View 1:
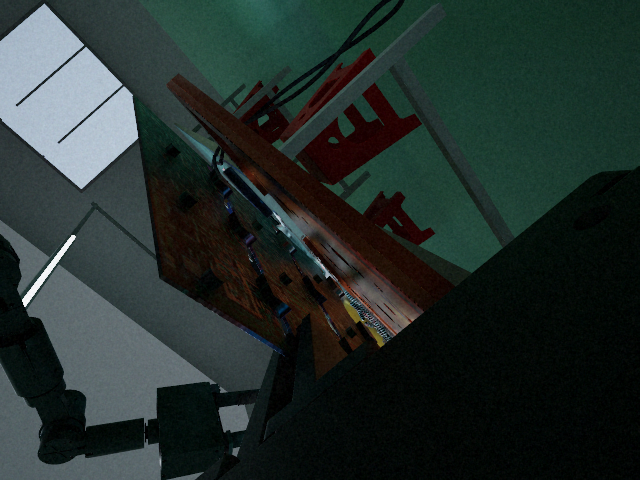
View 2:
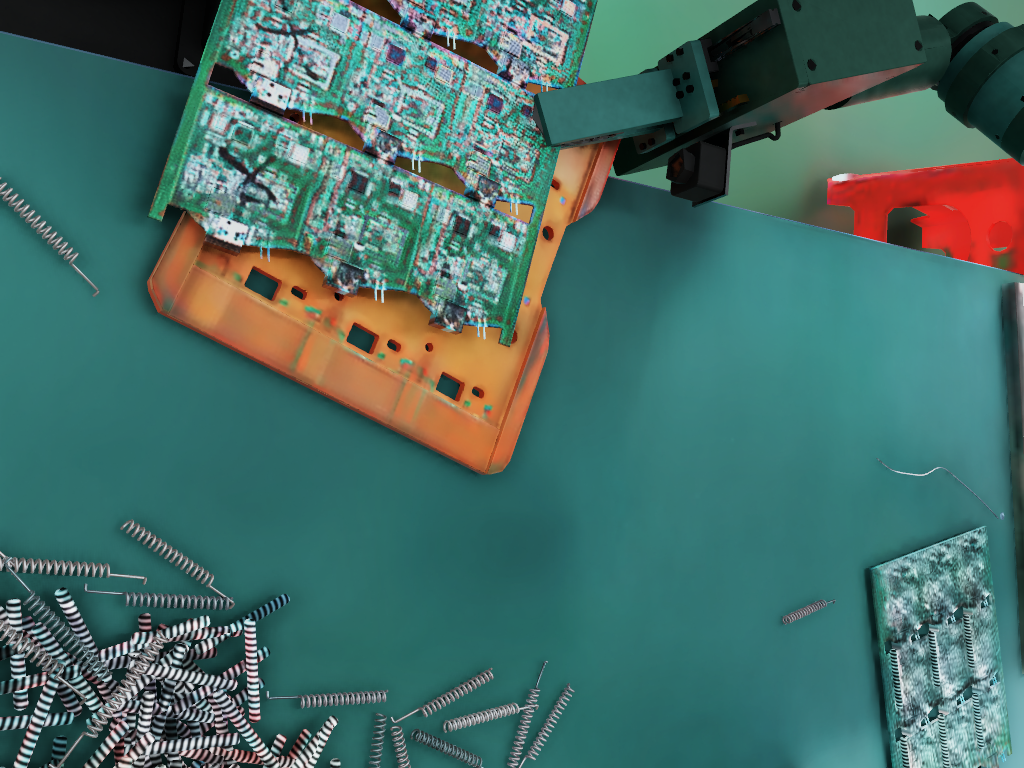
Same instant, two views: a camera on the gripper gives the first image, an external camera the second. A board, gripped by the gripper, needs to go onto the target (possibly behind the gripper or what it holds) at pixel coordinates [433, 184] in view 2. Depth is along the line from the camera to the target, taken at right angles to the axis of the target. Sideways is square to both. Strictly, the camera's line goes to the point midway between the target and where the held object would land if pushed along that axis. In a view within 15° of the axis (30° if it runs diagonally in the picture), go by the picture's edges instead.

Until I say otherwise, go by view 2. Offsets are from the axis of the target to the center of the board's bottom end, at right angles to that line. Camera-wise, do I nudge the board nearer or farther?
farther
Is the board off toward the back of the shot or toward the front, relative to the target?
Toward the front
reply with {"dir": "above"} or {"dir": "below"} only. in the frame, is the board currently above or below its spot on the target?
{"dir": "above"}
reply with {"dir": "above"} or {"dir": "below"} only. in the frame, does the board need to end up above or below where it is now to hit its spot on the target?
{"dir": "below"}
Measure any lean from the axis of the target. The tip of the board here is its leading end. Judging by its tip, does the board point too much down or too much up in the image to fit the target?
down
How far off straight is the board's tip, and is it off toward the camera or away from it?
8°, away from the camera
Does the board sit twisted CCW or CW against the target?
It sits twisted 8° CCW.
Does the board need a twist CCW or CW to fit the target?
It needs an 8° twist CW.
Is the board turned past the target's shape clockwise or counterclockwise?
counterclockwise
